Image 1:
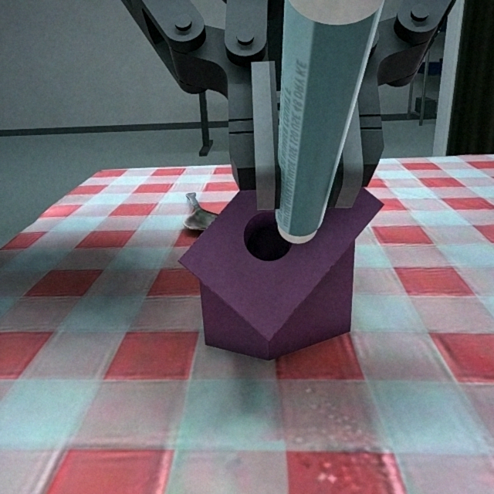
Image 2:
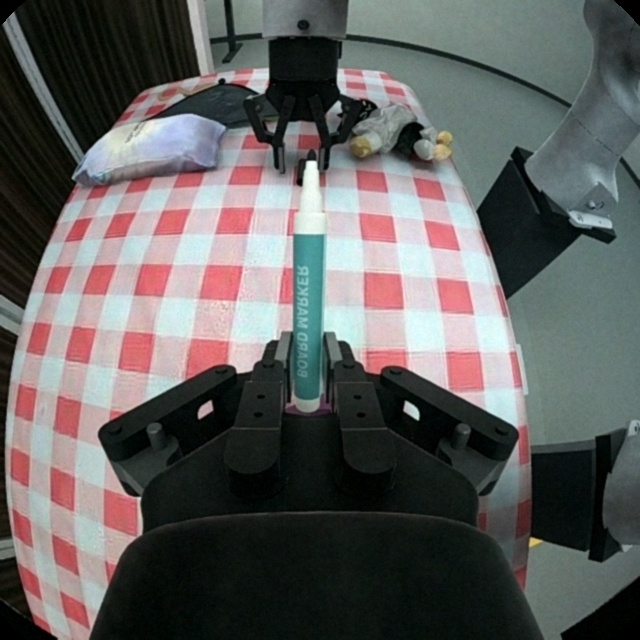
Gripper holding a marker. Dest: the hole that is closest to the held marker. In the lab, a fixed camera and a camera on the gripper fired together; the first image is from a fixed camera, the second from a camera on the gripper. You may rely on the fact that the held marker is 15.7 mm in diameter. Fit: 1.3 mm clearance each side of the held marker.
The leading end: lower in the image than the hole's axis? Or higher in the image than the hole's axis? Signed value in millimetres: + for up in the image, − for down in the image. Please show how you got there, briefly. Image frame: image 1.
Leading end at (297, 226), hole at (268, 236)
Gap along the axis ≈ 7.1 mm
Pushed straight in, it lands at (296, 229)
Its miss has a component of 6.7 px up in the image
Scale that way ≈ 2.68 px/mm
Offset = 6.7 / 2.68 = 2.5 mm
Answer: 2.5
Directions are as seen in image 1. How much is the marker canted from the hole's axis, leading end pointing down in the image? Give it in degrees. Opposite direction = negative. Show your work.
Leading end at (297, 226)
50 mm back along its center line: (309, 148)
If it were straight, that would be at (311, 192)
The difference has a component of 45.5 px up in the image
At about 3.91 px/mm, that's 45.5 / 3.91 = 11.6 mm
Its back end leans asin(11.6 / 50) = 13° that way, so its leading end points down in the image
Answer: 13
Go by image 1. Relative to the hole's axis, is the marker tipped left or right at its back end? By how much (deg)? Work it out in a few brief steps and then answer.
Leading end at (297, 226)
50 mm back along its center line: (309, 148)
If it were straight, that would be at (311, 192)
The difference has a component of 0.8 px left
At about 4.04 px/mm, that's 0.8 / 4.04 = 0.2 mm
Its back end leans asin(0.2 / 50) = 0° that way
Answer: 0 degrees
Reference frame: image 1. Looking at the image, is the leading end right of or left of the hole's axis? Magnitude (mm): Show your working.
Leading end at (297, 226), hole at (268, 236)
Gap along the axis ≈ 7.1 mm
Pushed straight in, it lands at (296, 229)
Its miss has a component of 27.5 px right
Scale that way ≈ 2.72 px/mm
Offset = 27.5 / 2.72 = 10.1 mm
Answer: 10.1 mm right
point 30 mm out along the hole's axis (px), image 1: (269, 222)
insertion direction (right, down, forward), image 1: [0.04, 0.12, 0.99]
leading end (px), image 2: (307, 406)
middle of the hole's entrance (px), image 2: (324, 415)
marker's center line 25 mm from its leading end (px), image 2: (307, 369)
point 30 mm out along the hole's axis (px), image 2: (325, 367)
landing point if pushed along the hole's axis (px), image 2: (307, 416)
